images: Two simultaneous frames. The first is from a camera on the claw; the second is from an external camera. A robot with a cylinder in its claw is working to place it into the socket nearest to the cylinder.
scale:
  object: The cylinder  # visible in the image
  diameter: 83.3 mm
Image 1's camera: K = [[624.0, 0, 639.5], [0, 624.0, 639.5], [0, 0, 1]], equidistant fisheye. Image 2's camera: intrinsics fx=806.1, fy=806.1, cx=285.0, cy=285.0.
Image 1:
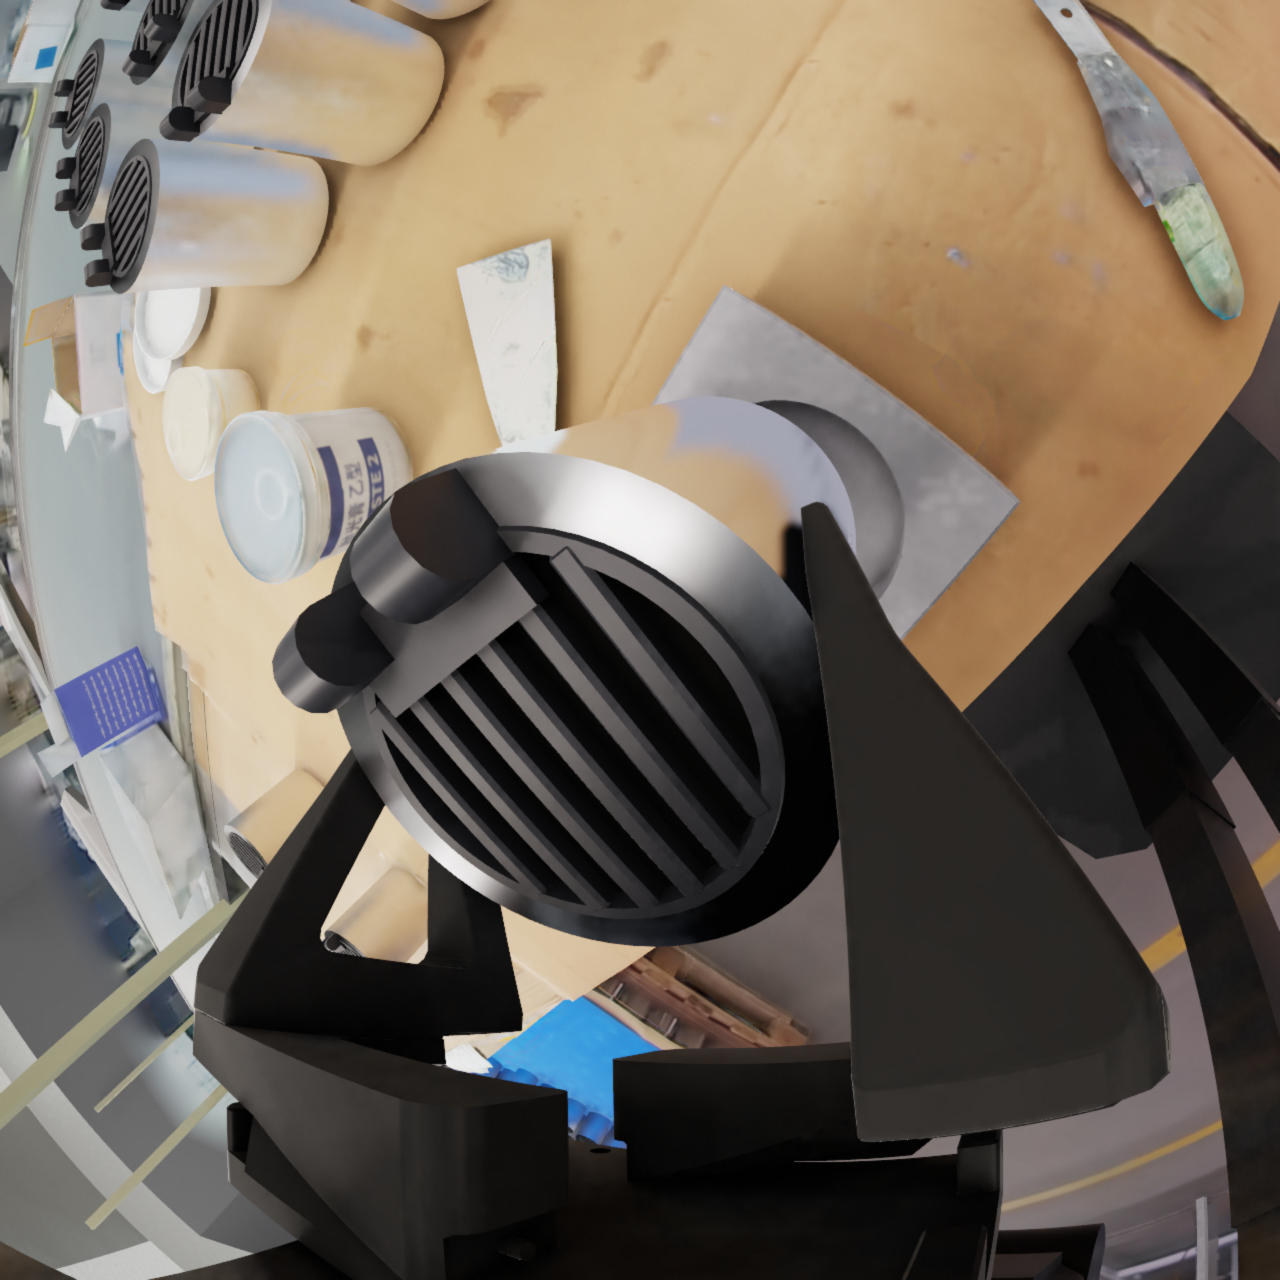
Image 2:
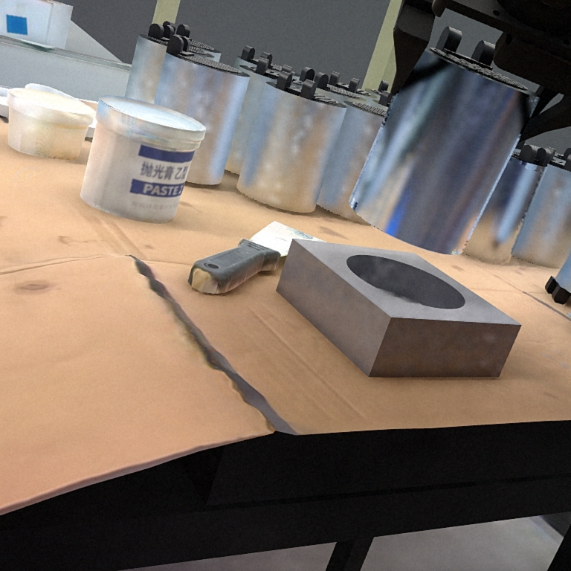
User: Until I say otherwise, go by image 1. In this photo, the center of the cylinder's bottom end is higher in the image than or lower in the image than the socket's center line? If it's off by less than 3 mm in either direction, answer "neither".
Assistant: neither
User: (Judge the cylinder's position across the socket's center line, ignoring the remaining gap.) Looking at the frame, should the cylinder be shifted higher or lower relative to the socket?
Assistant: Lower
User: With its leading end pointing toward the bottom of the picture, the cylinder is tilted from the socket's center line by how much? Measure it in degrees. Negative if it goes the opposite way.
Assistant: -1
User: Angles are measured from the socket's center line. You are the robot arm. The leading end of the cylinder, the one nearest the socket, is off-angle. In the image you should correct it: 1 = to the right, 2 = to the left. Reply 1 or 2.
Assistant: 1
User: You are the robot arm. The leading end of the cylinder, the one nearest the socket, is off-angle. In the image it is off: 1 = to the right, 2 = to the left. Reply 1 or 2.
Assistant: 2
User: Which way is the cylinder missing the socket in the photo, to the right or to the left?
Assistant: It's missing it to the left.
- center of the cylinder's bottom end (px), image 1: (711, 540)
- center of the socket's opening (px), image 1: (779, 525)
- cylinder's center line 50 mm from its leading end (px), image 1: (663, 602)
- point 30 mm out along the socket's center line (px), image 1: (760, 547)
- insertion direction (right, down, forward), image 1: [0.39, -0.39, 0.84]
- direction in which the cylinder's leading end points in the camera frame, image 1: [0.31, -0.42, 0.85]
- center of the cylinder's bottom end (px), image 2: (406, 224)
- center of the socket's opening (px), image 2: (405, 280)
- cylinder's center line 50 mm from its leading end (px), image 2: (437, 156)
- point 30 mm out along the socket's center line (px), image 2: (421, 239)
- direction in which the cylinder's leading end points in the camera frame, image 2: [-0.35, 0.86, 0.37]
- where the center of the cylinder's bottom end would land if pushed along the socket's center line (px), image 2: (388, 272)
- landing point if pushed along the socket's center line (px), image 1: (740, 515)
